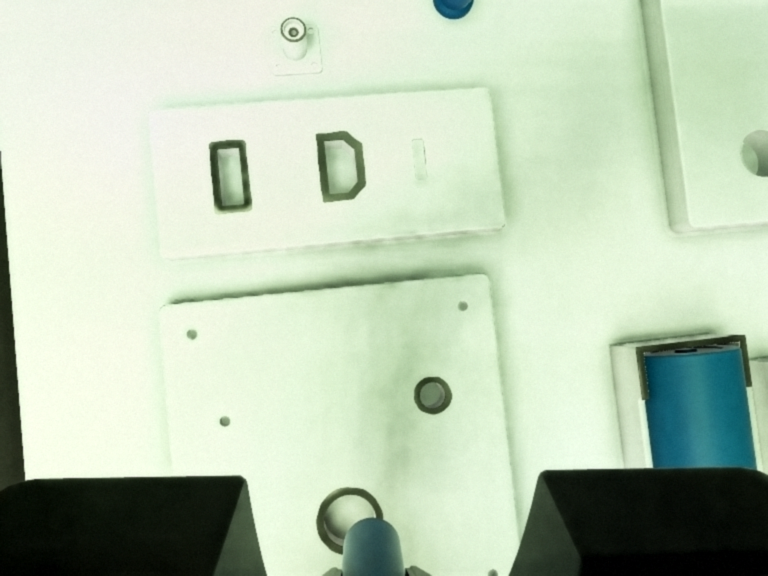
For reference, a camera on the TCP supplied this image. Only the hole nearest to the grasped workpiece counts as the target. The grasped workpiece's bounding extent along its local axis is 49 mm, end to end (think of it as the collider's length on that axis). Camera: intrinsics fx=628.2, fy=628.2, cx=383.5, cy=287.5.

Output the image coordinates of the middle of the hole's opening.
(350, 521)
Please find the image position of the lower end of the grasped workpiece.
(372, 545)
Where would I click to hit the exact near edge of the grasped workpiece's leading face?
(366, 517)
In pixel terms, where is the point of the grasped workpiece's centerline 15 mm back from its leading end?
(372, 567)
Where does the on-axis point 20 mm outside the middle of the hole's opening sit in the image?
(353, 542)
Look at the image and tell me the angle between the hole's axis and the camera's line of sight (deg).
17°
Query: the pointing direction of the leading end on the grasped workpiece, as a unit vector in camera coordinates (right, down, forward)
[-0.03, 0.04, 1.00]
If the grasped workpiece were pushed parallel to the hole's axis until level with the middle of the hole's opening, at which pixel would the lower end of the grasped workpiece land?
(364, 515)
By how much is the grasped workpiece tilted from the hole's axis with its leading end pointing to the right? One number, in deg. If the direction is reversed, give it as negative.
4
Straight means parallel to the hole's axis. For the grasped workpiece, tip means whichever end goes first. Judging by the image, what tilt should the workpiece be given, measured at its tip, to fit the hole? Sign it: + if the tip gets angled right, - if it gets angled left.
-4°
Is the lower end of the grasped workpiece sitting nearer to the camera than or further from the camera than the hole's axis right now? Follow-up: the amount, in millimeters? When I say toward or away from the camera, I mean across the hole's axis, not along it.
Nearer, 0.9 mm
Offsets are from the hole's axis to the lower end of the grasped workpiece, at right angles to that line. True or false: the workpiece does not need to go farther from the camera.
False
